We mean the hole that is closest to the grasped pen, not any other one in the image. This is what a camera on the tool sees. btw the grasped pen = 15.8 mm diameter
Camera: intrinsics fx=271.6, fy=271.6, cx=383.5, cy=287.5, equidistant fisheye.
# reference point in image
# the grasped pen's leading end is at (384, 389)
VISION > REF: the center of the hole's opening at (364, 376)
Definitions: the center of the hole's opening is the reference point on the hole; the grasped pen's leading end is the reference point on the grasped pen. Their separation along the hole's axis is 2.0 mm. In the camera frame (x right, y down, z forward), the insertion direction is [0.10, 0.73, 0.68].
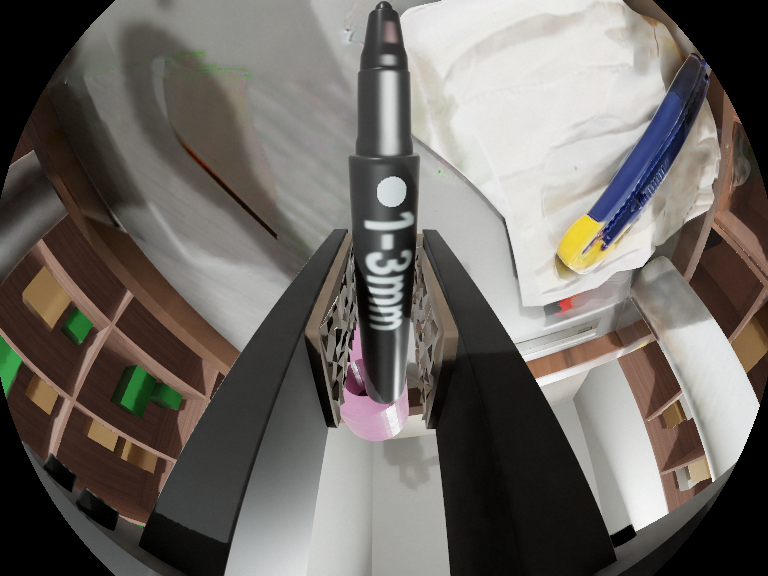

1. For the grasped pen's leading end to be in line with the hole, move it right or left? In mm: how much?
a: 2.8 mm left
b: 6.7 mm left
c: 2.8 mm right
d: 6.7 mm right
b
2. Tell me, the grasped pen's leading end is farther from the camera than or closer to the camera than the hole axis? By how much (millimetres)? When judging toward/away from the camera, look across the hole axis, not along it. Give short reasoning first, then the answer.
Leading end at (384, 389), hole at (364, 376)
Gap along the axis ≈ 2.0 mm
Pushed straight in, it lands at (385, 391)
Its miss has a component of 20.2 px closer to the camera
Scale that way ≈ 2.04 px/mm
Offset = 20.2 / 2.04 = 9.9 mm
Answer: 9.9 mm closer
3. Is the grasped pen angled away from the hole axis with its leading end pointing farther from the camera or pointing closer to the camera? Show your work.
Leading end at (384, 389)
50 mm back along its center line: (384, 292)
If it were straight, that would be at (365, 307)
The difference has a component of 10.8 px farther from the camera
At about 2.6 px/mm, that's 10.8 / 2.6 = 4.2 mm
Its back end leans asin(4.2 / 50) = 5° that way, so its leading end points closer to the camera
Answer: closer
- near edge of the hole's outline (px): (369, 395)
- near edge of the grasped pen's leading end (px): (390, 404)
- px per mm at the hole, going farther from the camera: 2.0
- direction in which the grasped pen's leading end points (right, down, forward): [0.00, 0.80, 0.59]
